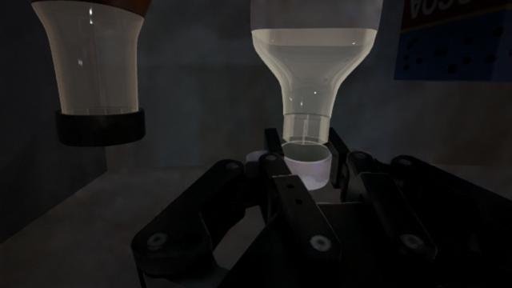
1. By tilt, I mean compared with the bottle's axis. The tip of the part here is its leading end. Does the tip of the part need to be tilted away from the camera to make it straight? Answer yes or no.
yes
